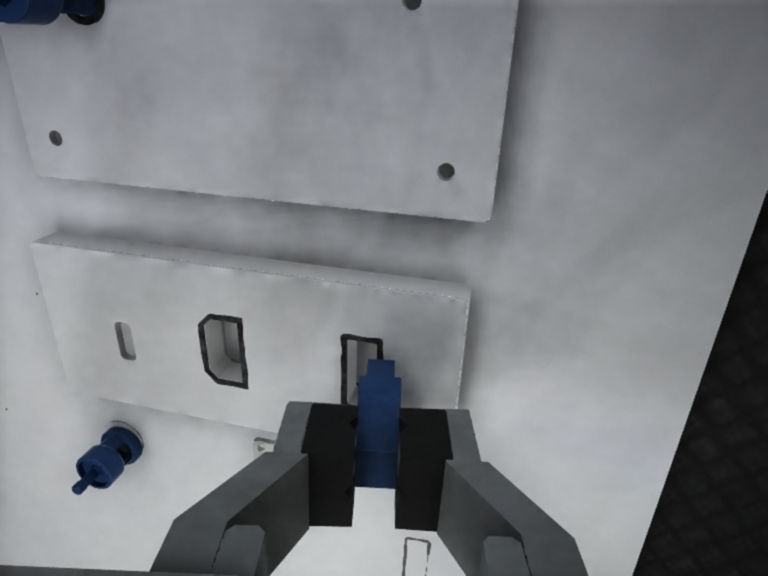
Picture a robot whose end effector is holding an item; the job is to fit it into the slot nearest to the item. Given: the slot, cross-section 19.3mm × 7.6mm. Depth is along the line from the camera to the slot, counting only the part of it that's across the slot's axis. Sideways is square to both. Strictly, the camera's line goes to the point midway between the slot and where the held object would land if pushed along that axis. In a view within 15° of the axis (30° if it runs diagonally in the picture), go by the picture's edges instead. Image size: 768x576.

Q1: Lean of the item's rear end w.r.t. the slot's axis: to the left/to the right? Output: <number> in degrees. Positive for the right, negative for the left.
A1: 12
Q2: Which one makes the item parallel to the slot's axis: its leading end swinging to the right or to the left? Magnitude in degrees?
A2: 12° right
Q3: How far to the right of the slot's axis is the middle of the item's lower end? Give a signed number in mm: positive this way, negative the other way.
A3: 6
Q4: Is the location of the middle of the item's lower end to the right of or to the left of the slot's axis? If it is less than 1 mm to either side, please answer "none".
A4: right
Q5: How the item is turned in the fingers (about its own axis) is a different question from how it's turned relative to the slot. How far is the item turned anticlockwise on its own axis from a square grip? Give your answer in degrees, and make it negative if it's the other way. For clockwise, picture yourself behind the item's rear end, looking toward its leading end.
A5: 0
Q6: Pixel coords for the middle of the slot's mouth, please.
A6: (361, 375)
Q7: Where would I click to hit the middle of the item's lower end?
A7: (379, 391)
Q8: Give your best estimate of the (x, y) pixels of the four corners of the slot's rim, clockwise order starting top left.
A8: (346, 339), (377, 344), (375, 410), (346, 405)
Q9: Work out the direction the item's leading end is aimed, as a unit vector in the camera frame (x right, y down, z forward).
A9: [0.02, -0.43, 0.90]
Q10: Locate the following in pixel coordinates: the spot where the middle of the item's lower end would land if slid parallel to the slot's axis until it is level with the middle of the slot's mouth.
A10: (381, 386)
